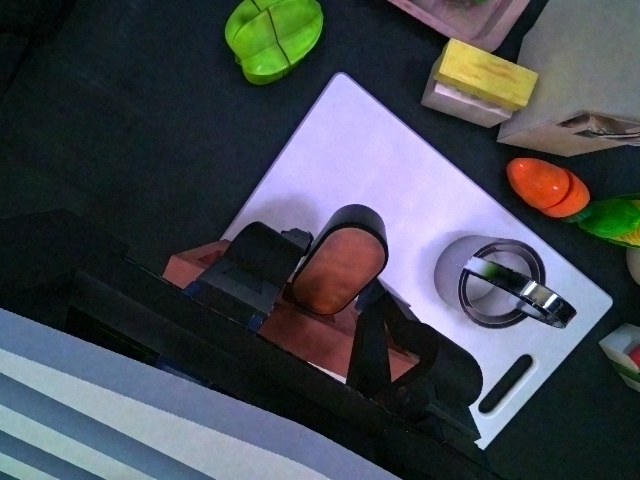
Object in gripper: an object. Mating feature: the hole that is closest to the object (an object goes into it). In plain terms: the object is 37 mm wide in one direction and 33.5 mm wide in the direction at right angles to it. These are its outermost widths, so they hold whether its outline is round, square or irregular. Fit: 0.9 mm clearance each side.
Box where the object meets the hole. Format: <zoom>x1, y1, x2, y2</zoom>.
<zoom>230, 170, 440, 380</zoom>
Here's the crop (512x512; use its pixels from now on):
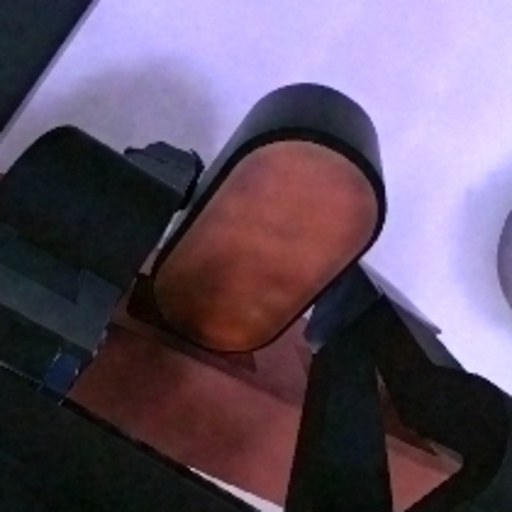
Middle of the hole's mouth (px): (192, 317)
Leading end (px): (198, 299)
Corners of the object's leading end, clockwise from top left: (190, 251), (231, 277), (208, 356), (158, 325)
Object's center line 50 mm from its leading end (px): (301, 177)
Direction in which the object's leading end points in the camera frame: [-0.51, 0.71, 0.48]
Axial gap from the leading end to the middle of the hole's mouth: 7 mm
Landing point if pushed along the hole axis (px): (188, 319)
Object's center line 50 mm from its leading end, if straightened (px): (279, 144)
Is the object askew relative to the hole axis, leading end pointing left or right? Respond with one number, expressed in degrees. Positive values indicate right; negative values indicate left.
-10
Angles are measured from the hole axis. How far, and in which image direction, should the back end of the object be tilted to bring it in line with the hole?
10° to the left
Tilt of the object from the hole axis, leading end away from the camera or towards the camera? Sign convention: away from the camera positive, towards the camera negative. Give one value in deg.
23
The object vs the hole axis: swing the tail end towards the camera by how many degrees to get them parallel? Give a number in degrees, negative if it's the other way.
-23
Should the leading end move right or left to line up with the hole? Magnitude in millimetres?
Right, 1 mm
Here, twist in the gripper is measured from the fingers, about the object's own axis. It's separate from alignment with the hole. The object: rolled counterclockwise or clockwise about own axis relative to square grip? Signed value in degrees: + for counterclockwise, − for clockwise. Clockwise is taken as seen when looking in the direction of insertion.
-1
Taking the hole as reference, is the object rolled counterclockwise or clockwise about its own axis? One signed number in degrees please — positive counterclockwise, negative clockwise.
-3
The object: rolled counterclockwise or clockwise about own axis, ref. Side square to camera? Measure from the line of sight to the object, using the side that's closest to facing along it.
Counterclockwise
